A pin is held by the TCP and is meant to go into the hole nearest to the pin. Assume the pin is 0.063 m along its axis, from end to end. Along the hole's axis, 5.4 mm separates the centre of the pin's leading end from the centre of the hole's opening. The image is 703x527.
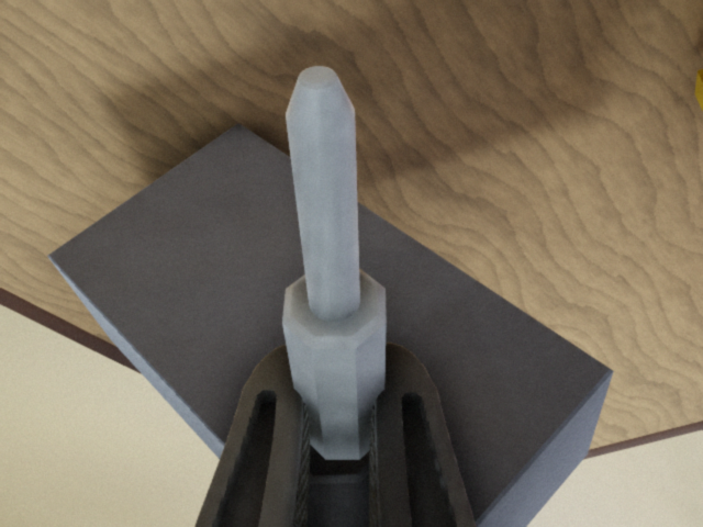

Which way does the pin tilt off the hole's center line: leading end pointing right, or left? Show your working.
Leading end at [343, 424]
50 mm back along its center line: [325, 188]
If it were straight, that would be at [269, 197]
The difference has a component of 56.4 px right
At about 10.39 px/mm, that's 56.4 / 10.39 = 5.4 mm
Its back end leans asin(5.4 / 50) = 6° that way, so its leading end points left
Answer: Left
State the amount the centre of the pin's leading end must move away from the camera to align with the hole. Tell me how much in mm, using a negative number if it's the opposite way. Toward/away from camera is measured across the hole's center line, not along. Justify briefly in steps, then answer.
Leading end at [343, 424], hole at [336, 424]
Gap along the axis ≈ 5.4 mm
Pushed straight in, it lands at [348, 439]
Its miss has a component of 18.3 px closer to the camera
Scale that way ≈ 5.78 px/mm
Offset = 18.3 / 5.78 = 3.2 mm
Answer: 3.2
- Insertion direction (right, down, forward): [0.13, 0.62, 0.78]
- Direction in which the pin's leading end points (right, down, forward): [0.03, 0.63, 0.77]
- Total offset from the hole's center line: 3.3 mm
